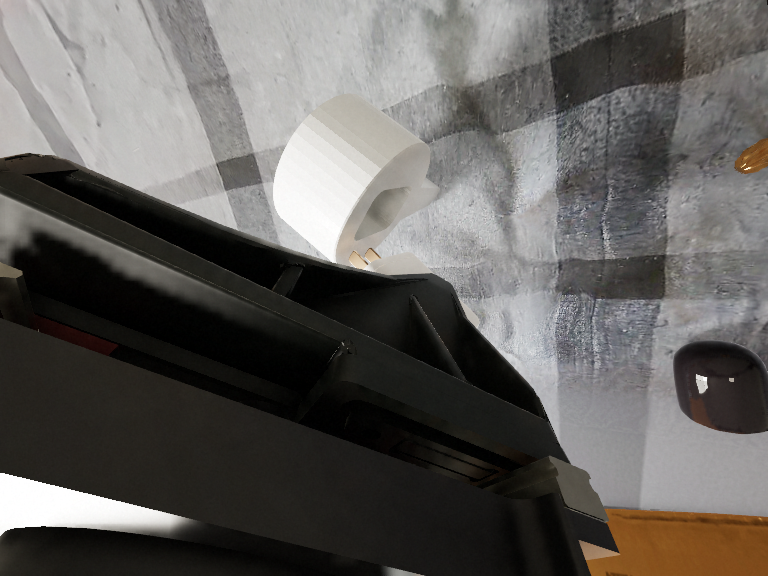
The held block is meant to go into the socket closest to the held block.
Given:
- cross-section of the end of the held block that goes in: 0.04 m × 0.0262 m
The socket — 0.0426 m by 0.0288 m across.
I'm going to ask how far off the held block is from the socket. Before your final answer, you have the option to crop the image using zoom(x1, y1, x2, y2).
zoom(220, 160, 460, 400)
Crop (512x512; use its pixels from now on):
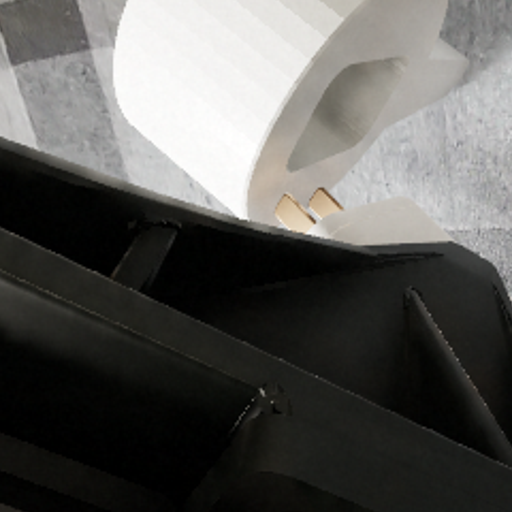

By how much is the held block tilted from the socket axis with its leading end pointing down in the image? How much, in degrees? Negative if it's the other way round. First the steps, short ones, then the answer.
Leading end at [297, 198]
10 mm back along its center line: [326, 228]
If it were straight, that would be at [330, 225]
The difference has a component of 4.2 px down in the image
At about 4.39 px/mm, that's 4.2 / 4.39 = 1.0 mm
Its rear end leans asin(1.0 / 10) = 6° that way, so its leading end points up in the image
Answer: -6

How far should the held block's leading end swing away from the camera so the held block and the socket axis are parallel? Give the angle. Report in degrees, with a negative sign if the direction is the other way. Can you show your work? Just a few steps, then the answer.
If it were straight, the held block would be seen about 74° from end-on
It's seen about 67° from end-on
Its rear end leans 74 - 67 = 7° towards the camera, so its leading end points away from the camera
Answer: -7

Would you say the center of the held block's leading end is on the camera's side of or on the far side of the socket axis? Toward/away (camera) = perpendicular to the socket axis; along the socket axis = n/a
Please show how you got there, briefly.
Leading end at [297, 198], socket at [351, 112]
Gap along the axis ≈ 4.9 mm
Pushed straight in, it lands at [281, 184]
Its miss has a component of 9.8 px towards the camera
Scale that way ≈ 1.32 px/mm
Offset = 9.8 / 1.32 = 7.4 mm
Answer: camera's side
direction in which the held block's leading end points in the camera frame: [-0.66, -0.71, 0.25]
